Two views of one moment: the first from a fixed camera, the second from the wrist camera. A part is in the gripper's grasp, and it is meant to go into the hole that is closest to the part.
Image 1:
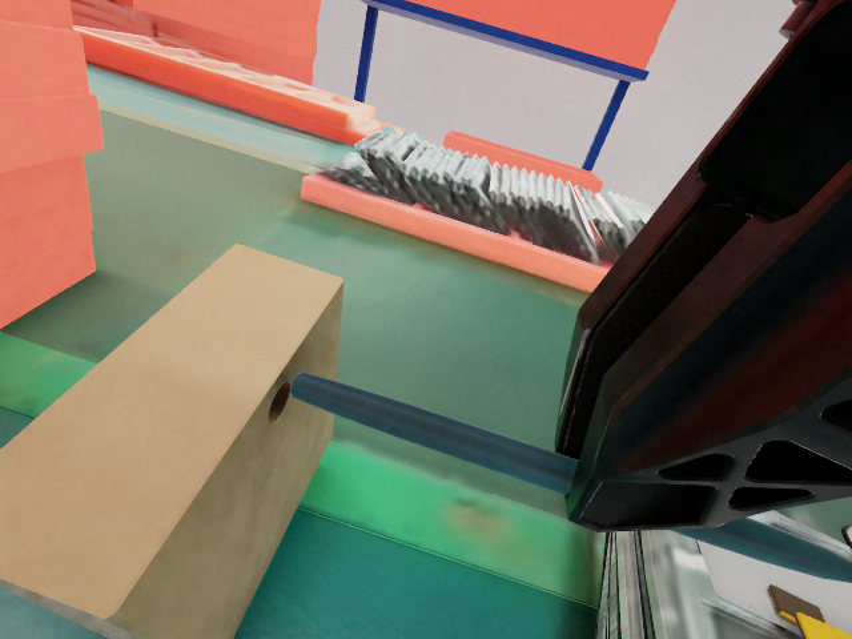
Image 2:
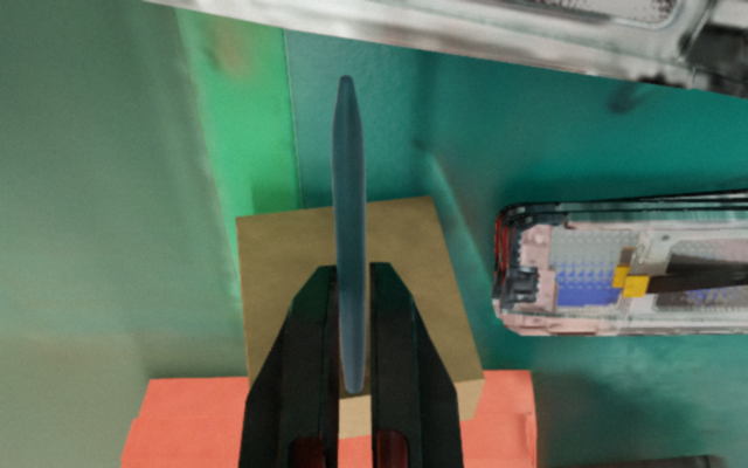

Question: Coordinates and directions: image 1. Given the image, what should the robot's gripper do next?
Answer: Move the part 4.2 mm toward the bottom of the picture and 4.9 mm to the far side. Then push it straight in.
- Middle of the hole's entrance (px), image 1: (279, 402)
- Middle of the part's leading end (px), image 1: (294, 383)
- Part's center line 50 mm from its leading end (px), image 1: (545, 468)
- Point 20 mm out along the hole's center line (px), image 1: (374, 435)
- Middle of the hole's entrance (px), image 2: (354, 371)
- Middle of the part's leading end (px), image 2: (354, 387)
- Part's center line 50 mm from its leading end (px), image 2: (351, 288)
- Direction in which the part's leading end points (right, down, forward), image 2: [-0.01, 0.63, 0.77]
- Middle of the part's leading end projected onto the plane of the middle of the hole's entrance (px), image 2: (354, 391)
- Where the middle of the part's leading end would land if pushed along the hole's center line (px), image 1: (281, 378)
